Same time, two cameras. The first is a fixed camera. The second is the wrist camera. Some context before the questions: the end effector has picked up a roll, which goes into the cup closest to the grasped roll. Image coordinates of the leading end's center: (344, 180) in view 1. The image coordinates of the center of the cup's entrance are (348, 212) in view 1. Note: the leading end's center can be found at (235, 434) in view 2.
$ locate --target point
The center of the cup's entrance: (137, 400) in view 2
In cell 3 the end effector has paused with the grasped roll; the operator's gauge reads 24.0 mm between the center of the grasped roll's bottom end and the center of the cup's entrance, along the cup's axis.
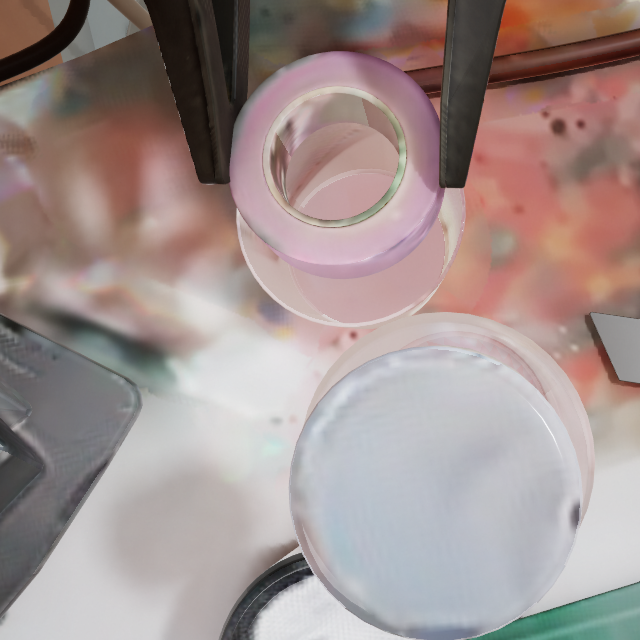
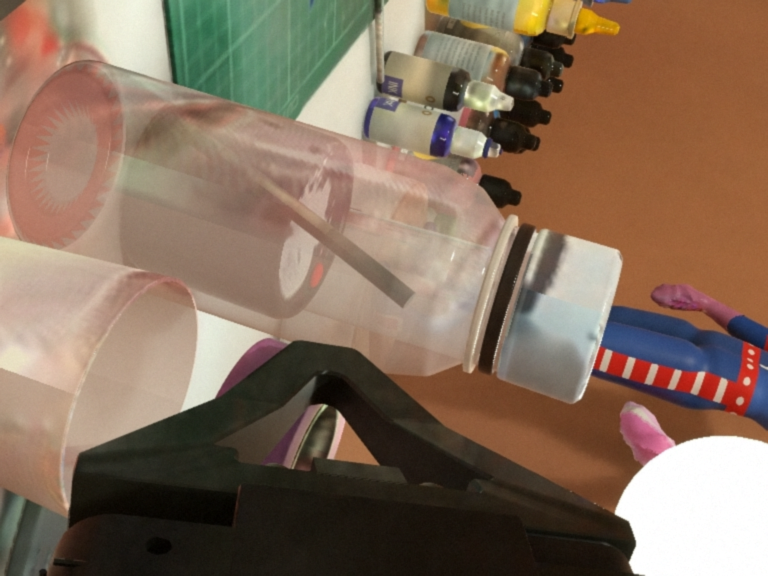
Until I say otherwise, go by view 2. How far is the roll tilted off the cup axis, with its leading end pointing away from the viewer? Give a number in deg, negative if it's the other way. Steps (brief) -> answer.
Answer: Leading end at (235, 434)
10 mm back along its center line: (279, 451)
If it were straight, that would be at (280, 450)
The difference has a component of 0.2 px toward the viewer
At about 1.17 px/mm, that's 0.2 / 1.17 = 0.2 mm
Its tail end leans asin(0.2 / 10) = 1° that way, so its leading end points away from the viewer
Final answer: 1
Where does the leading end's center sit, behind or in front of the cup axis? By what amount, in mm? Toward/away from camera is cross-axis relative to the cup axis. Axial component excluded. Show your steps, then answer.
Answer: View 2: leading end at (235, 434), cup at (137, 400)
View 1: leading end at (344, 180), cup at (348, 212)
Let g be the gap along the axis, d the offset away from view 2's camera, and s the offset downward in view 2
s ≈ 0.0 mm
In view 2 it looks 21.2 mm out along the axis: 0.92 g + 0.39 d = 21.2
In view 1 it looks 2.1 mm across the axis (right is positive): -0.91 d - 0.42 s = 2.1
Solving: g = 24.0 mm, d = -2.3 mm
Final answer: In front, 2.3 mm
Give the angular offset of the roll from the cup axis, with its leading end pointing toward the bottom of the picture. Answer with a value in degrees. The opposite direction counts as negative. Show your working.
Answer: Leading end at (235, 434)
10 mm back along its center line: (279, 451)
If it were straight, that would be at (280, 450)
The difference has a component of 1.6 px toward the bottom of the picture
At about 4.98 px/mm, that's 1.6 / 4.98 = 0.3 mm
Its tail end leans asin(0.3 / 10) = 2° that way, so its leading end points toward the top of the picture
Final answer: -2
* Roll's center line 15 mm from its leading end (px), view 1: (335, 159)
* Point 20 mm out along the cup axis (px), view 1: (339, 193)
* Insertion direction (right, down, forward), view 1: [0.13, 0.09, 0.99]
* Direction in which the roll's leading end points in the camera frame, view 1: [0.15, 0.12, 0.98]
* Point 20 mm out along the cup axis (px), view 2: (221, 429)
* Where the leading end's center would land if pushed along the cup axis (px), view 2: (132, 399)
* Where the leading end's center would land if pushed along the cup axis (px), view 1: (354, 204)
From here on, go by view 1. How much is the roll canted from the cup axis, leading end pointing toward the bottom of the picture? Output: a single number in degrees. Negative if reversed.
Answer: 2
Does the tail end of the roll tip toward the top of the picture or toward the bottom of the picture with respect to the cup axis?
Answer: Up
